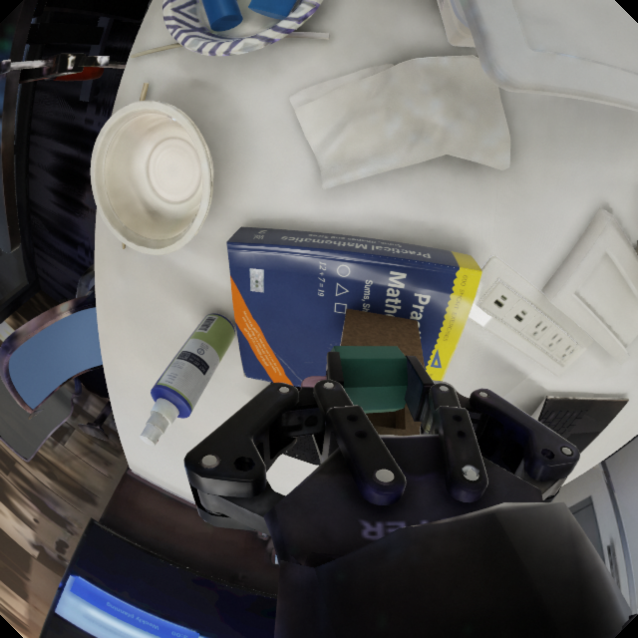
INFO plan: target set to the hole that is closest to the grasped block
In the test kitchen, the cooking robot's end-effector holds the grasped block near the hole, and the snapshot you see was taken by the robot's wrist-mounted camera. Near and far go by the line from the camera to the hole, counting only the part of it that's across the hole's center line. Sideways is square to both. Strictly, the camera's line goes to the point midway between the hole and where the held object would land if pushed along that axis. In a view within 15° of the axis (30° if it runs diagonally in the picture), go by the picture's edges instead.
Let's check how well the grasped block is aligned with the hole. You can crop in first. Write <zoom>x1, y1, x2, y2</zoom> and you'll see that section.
<zoom>250, 300, 440, 490</zoom>
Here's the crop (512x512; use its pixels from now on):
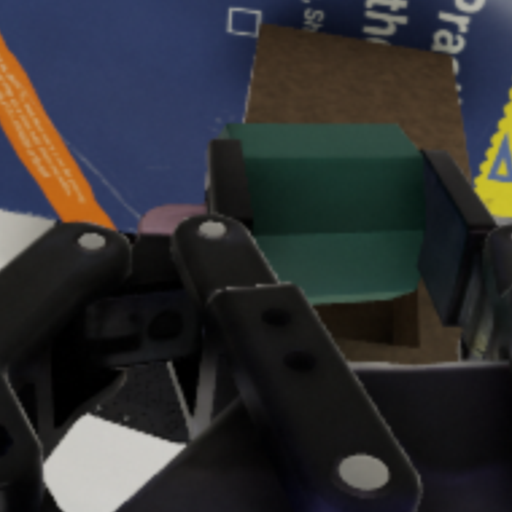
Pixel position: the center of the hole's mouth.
[338, 273]
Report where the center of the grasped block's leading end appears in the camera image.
[299, 283]
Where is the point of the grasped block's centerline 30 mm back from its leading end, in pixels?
[319, 171]
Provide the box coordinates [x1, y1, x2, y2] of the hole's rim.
[248, 204, 419, 348]
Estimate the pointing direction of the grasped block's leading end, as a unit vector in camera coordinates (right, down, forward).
[-0.08, 0.93, 0.35]
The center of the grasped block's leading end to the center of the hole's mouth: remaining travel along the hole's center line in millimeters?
11.6 mm
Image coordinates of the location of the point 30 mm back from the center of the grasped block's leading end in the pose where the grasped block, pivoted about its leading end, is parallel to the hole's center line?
[326, 196]
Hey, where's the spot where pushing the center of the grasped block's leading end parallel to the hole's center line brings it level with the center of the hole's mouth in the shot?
[289, 312]
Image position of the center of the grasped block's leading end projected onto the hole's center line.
[348, 245]
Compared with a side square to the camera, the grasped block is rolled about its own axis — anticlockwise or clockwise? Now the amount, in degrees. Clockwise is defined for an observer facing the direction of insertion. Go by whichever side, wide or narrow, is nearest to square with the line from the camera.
Anticlockwise, 21°
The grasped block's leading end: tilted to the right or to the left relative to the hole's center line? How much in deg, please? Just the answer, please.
Right, 6°
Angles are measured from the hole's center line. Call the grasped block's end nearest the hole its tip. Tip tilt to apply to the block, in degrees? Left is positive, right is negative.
+6°
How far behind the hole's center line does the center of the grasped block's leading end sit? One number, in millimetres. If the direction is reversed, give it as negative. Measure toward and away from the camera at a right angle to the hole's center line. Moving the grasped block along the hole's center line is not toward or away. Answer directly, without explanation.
-16.4
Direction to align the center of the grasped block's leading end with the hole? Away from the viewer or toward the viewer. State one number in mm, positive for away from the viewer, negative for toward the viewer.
+16.4
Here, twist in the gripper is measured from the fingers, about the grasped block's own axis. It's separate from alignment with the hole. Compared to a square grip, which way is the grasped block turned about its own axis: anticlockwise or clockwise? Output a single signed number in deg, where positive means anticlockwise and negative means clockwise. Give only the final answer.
+8
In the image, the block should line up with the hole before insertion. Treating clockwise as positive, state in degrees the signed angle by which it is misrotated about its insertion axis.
-15°
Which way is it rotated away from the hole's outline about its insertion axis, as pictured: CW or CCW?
CCW
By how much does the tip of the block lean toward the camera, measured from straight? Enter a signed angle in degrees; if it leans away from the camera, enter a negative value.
15°
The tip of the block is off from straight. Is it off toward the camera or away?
toward
